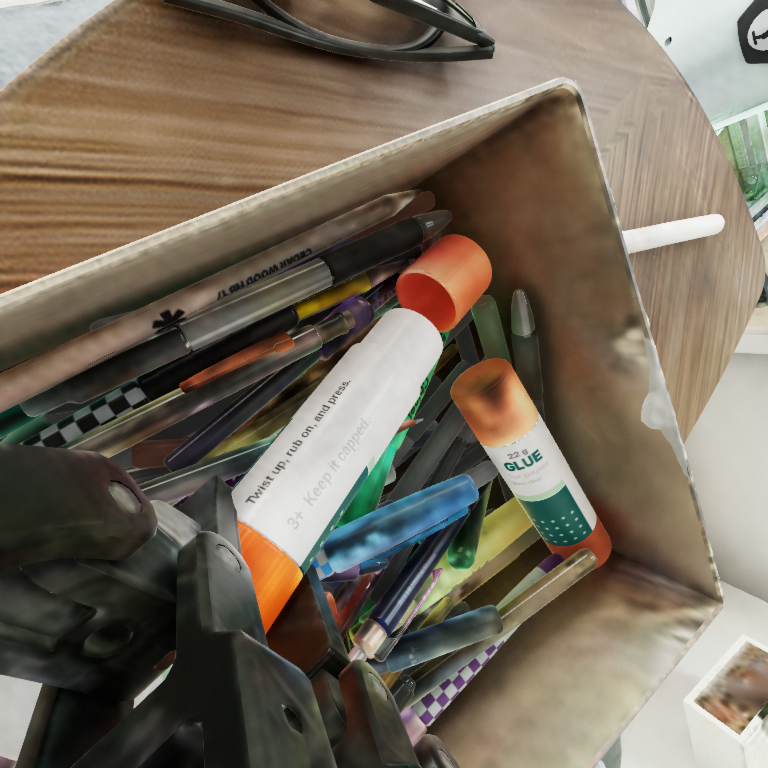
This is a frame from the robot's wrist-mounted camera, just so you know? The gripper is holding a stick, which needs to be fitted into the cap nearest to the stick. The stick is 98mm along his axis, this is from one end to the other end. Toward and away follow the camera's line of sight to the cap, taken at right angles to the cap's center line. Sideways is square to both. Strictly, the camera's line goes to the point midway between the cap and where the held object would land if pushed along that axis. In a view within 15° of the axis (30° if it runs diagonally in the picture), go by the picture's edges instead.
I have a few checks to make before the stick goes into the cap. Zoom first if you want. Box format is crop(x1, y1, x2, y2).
crop(190, 260, 540, 610)
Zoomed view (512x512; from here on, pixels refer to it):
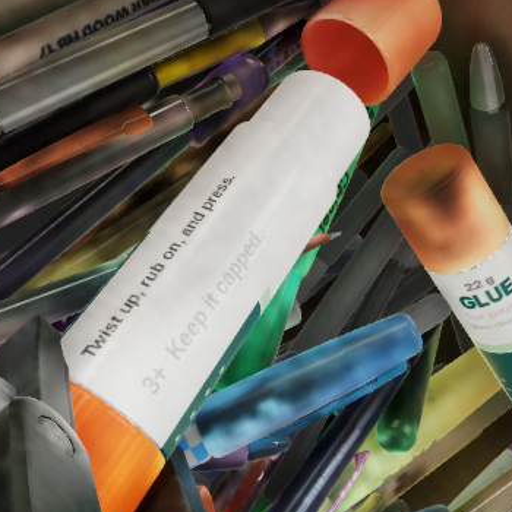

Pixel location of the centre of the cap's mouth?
(345, 62)

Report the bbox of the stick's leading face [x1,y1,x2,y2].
[279, 70, 369, 150]

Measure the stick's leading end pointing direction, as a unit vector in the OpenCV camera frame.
[0.49, -0.68, 0.54]

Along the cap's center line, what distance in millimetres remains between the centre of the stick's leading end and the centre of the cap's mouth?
15 mm

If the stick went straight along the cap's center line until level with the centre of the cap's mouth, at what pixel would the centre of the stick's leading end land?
(357, 74)

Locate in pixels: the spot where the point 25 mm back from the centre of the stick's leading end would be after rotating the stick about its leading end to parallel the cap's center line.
(257, 184)

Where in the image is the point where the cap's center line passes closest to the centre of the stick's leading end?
(309, 99)

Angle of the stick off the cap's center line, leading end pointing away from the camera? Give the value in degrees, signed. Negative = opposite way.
5

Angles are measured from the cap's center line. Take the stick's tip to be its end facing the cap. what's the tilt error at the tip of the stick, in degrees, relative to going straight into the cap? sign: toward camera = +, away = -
-5°

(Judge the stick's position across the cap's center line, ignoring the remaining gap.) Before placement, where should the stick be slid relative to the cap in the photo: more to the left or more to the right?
It should be slid more to the left.

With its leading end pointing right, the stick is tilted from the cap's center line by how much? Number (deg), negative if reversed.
-5

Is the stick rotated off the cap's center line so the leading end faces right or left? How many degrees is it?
5° left

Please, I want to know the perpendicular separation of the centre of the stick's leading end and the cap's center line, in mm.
4
